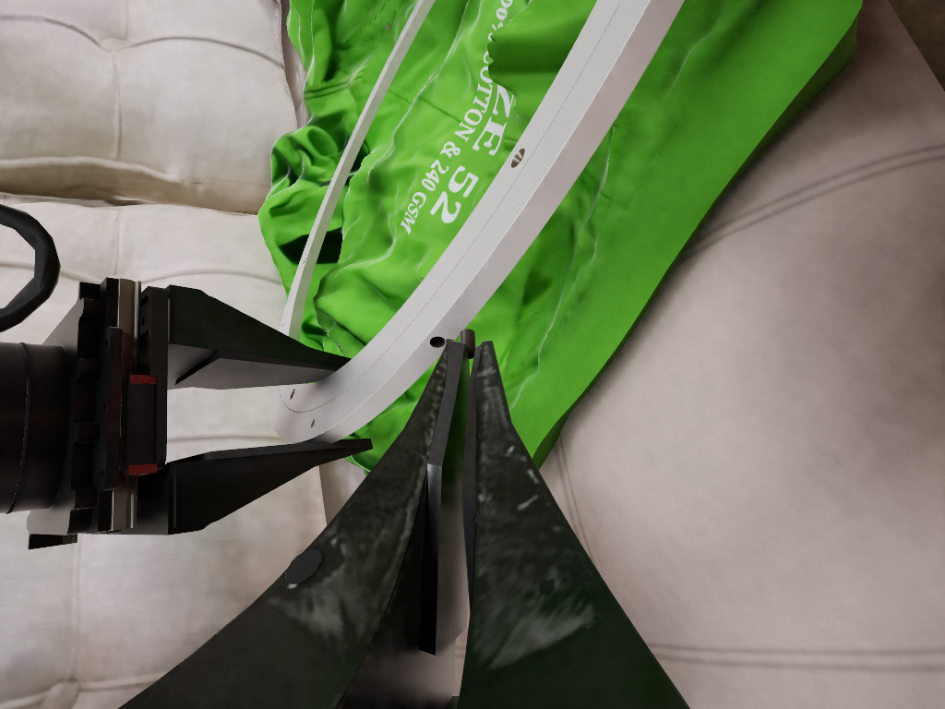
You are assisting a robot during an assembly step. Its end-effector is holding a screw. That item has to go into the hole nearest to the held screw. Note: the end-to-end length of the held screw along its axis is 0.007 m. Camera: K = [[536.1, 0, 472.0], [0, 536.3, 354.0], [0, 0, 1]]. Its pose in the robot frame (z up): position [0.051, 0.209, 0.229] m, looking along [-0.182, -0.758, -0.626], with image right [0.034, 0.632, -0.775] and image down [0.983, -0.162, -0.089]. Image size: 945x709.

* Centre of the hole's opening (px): [437, 342]
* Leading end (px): [467, 333]
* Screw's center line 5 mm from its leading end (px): [468, 348]
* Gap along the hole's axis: 4.0 mm
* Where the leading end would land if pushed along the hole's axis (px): [466, 323]

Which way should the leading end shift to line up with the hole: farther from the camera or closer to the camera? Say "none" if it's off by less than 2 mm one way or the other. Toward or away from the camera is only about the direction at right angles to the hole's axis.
Farther

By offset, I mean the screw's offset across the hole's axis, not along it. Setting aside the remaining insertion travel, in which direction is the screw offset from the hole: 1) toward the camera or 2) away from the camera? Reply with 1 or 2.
1

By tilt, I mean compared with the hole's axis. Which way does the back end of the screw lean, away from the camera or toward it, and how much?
Away from the camera, 13 degrees.

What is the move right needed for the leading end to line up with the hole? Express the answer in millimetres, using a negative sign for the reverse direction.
-8.4

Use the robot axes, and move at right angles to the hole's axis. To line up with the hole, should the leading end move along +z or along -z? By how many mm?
+z, 3.3 mm

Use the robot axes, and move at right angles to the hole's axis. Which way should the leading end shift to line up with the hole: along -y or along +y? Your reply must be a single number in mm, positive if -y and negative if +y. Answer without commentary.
9.2

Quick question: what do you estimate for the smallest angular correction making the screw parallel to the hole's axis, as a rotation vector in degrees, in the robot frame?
[0, -7, 11]

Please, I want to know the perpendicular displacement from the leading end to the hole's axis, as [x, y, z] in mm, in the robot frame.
[3.9, -9.2, 3.3]

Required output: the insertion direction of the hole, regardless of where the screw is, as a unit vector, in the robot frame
[-0.83, -0.47, -0.32]
